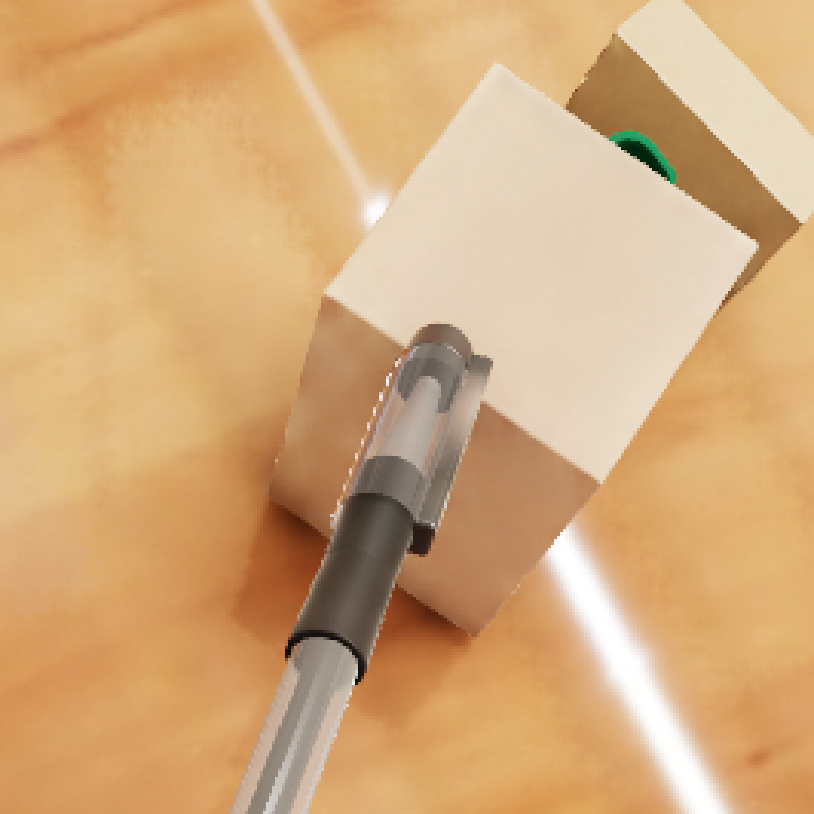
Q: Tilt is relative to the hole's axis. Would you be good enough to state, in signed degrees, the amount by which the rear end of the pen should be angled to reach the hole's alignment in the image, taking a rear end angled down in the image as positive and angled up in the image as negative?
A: -9°
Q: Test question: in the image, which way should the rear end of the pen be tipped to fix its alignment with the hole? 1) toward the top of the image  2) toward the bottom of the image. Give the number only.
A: 1
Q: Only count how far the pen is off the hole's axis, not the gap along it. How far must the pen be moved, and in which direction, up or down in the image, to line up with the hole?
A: 7.3 mm down
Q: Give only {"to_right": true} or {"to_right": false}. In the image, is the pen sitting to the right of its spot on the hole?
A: {"to_right": true}
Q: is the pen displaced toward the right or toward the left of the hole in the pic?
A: toward the right
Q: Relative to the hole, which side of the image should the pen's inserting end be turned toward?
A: Right
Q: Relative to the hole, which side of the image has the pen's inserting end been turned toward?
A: Left
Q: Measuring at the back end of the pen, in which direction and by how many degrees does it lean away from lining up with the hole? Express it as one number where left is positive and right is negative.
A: -12°
